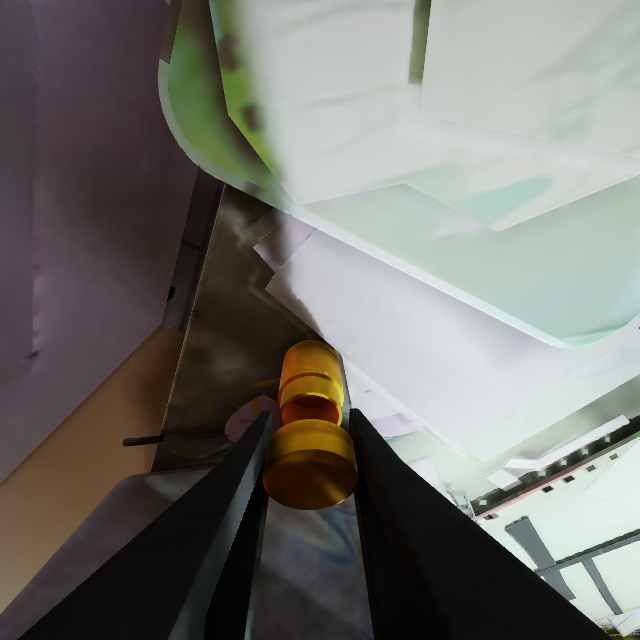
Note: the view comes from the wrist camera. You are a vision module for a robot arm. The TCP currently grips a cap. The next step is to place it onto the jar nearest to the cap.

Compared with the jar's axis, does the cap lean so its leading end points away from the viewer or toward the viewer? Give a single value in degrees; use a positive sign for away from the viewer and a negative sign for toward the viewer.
0

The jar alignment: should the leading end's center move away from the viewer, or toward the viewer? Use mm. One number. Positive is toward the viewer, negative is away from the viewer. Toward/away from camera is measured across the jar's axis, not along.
-2.4

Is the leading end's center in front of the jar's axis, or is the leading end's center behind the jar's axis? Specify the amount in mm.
2.4 mm in front

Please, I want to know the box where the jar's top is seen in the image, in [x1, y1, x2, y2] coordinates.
[278, 392, 342, 439]

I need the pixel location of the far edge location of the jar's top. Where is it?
[310, 440]

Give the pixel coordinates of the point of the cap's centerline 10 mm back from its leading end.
[310, 479]

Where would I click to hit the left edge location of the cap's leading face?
[267, 451]

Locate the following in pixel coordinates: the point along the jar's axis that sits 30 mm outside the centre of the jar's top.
[309, 493]

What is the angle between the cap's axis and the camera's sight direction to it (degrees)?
51

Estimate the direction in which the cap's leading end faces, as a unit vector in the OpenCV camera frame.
[-0.03, -0.45, 0.89]

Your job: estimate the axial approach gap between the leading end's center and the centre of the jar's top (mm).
17.4

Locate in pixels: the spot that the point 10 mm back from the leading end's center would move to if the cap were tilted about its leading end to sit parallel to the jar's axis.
[310, 479]

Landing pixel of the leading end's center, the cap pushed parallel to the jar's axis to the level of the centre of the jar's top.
[311, 412]

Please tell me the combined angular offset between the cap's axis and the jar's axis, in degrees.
1
